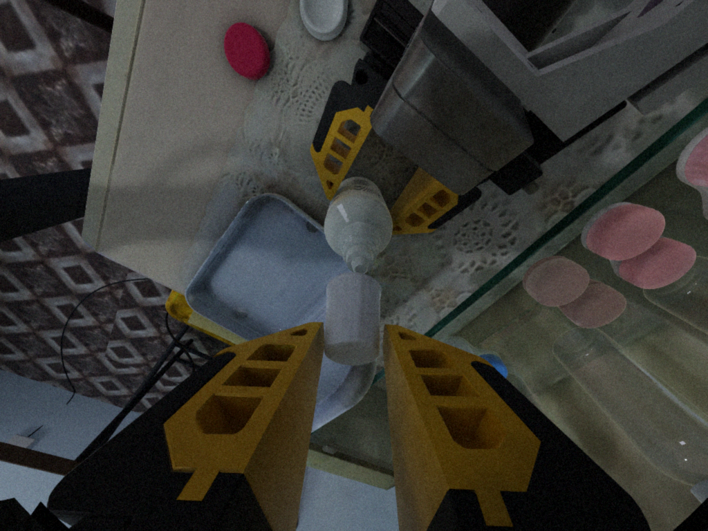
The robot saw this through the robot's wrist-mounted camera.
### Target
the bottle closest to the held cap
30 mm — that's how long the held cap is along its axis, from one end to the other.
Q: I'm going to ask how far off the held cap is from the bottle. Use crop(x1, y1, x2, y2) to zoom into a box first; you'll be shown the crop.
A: crop(280, 230, 420, 370)
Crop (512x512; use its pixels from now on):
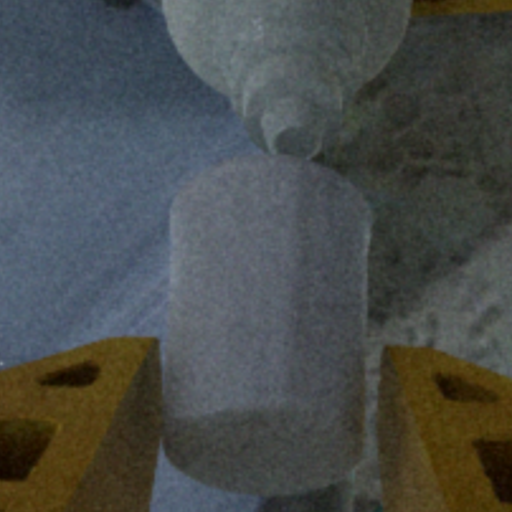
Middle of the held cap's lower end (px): (270, 222)
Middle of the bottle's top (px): (294, 144)
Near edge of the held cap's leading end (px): (268, 151)
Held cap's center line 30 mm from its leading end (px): (261, 455)
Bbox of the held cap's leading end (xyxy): [170, 151, 371, 282]
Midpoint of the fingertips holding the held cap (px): (265, 375)
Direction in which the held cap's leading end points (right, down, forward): [0.03, -0.69, 0.72]
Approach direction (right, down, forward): [0.01, -0.49, 0.87]
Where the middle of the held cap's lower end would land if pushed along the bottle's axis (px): (271, 198)
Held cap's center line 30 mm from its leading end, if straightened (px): (266, 409)

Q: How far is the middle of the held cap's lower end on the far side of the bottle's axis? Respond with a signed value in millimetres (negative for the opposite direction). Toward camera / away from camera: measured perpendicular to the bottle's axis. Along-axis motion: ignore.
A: 8.1

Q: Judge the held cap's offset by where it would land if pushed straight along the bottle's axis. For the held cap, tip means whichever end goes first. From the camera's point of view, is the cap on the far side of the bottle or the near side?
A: The far side

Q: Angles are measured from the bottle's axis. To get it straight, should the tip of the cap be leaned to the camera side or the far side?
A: Lean it 14° to the far side.
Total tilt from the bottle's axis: 14°
